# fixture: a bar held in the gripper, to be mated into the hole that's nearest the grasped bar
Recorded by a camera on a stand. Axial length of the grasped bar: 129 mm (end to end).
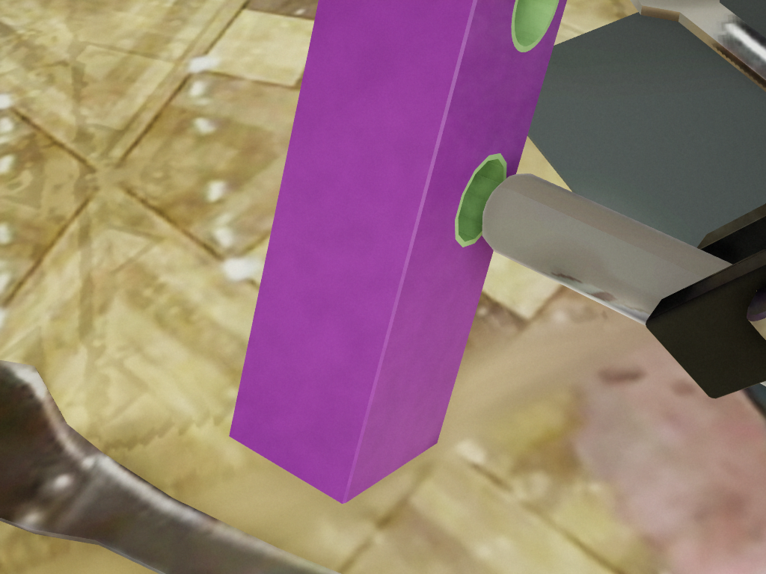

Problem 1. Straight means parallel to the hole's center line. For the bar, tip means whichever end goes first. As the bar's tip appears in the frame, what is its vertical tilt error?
Tip tilted up
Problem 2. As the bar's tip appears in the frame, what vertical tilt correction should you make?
Tip tilted down
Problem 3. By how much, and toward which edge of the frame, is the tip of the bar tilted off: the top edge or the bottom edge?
3.5° toward the top edge
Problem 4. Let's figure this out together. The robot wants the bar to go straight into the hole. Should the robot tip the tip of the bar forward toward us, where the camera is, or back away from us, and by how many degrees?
Back away from us, 2.4 degrees.
